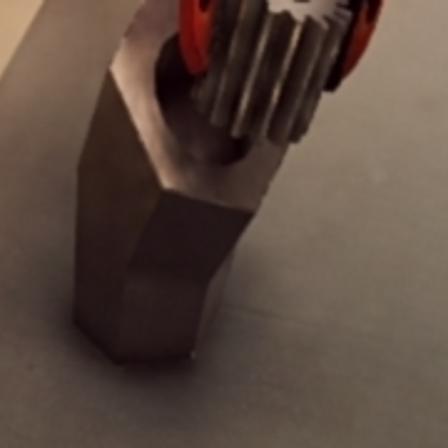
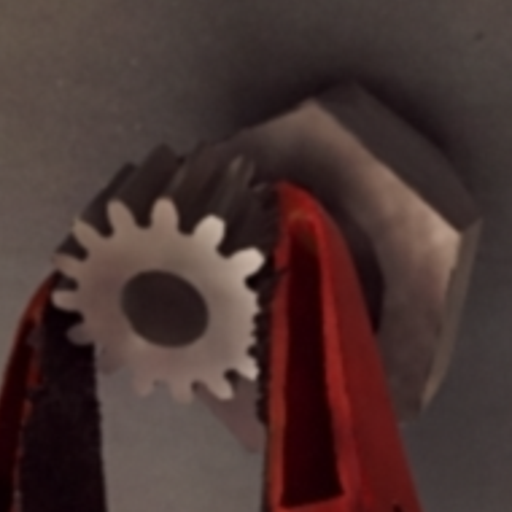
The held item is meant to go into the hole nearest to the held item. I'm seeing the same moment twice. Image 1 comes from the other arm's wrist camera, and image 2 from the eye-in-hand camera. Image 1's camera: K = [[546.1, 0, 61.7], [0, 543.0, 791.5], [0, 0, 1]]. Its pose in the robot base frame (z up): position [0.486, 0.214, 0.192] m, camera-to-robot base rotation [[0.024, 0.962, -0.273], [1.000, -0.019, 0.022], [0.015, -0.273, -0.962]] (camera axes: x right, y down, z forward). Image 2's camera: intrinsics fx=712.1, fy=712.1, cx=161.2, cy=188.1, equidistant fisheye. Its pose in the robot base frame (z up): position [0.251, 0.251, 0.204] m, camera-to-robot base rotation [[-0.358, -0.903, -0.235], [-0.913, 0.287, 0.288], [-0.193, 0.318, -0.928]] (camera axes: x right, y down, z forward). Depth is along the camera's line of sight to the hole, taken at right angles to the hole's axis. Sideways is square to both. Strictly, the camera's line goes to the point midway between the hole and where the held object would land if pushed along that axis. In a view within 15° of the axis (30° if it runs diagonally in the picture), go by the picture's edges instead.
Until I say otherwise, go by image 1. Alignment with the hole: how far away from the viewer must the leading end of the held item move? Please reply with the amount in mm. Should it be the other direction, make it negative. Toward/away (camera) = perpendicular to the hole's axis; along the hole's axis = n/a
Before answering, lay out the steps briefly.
Image 1: leading end at [248, 112], hole at [208, 98]
Image 2: leading end at [200, 239], hole at [282, 288]
Let g be the gap along the axis, d the offset away from image 1's camera, and s the offset to the right in image 1
s ≈ 14.4 mm
In image 1 it looks 4.3 mm out along the axis: 0.8 g + 0.59 d - 0.02 s = 4.3
In image 2 it looks -15.5 mm across the axis (down is positive): 0.79 d - 0.61 s = -15.5
Solving: g = 12.0 mm, d = -8.5 mm
Final answer: 8.5

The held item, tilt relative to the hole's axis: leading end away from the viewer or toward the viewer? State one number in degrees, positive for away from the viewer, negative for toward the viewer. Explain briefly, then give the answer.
If it were straight, the held item would be seen about 54° from end-on
It's seen about 74° from end-on
Its back end leans 74 - 54 = 20° away from the viewer, so its leading end points toward the viewer
Final answer: -20
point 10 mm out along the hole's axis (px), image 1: [224, 65]
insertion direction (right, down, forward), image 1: [-0.29, -0.08, 0.96]
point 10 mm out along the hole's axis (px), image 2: [262, 297]
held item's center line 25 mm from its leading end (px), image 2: [164, 309]
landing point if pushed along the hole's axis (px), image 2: [228, 233]
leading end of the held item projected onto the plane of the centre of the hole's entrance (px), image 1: [229, 148]

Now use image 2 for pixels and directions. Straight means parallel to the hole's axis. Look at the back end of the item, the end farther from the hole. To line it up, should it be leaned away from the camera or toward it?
Away

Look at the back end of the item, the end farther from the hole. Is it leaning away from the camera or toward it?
Toward it
